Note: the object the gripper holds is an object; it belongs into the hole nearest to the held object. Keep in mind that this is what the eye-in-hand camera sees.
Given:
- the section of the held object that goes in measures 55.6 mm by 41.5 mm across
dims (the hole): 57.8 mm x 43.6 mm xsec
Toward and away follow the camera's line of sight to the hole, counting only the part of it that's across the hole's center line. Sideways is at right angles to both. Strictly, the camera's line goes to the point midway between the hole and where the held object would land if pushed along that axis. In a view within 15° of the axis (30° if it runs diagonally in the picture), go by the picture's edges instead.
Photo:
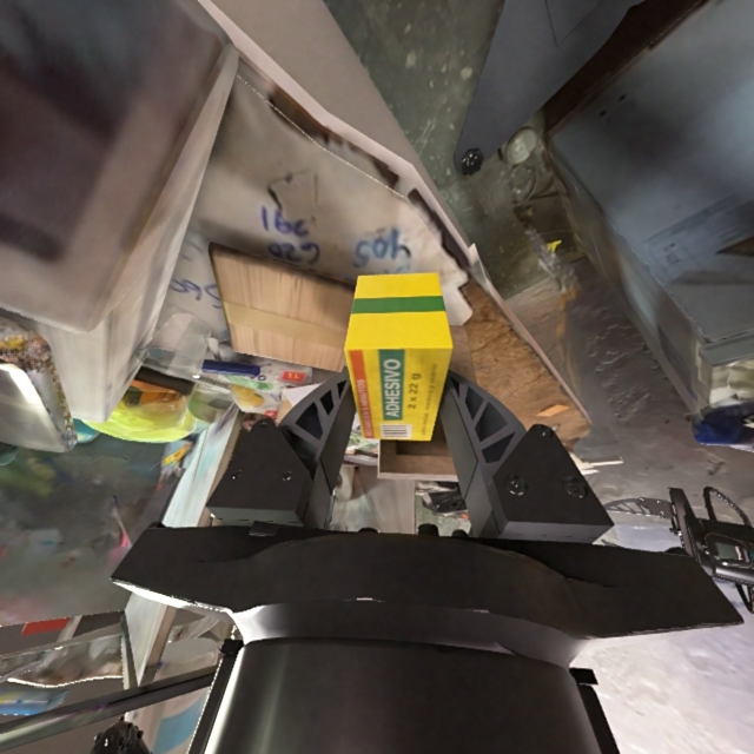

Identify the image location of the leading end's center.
x=396, y=402

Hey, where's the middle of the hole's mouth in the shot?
x=424, y=416

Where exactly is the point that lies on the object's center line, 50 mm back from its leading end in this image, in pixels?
x=395, y=349

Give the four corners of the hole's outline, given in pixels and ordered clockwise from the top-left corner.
x=394, y=380, x=449, y=383, x=459, y=457, x=395, y=454

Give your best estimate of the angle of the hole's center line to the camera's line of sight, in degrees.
25 degrees

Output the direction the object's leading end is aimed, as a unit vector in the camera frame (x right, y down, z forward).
[0.07, 0.64, 0.76]

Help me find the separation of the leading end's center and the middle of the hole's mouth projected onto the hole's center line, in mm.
16.7 mm

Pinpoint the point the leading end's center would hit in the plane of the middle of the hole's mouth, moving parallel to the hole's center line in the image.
x=394, y=412

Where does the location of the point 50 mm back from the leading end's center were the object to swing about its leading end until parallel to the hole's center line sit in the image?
x=406, y=361

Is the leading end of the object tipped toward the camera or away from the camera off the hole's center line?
Toward

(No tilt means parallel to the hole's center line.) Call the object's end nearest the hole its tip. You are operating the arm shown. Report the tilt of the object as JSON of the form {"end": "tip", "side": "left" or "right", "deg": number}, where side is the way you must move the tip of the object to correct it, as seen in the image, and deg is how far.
{"end": "tip", "side": "left", "deg": 9}

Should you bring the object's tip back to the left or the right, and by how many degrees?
The left, 9°

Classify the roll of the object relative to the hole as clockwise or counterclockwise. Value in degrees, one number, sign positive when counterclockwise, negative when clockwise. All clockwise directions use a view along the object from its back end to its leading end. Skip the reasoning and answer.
-1

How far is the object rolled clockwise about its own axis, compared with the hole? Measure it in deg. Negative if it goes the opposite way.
+1
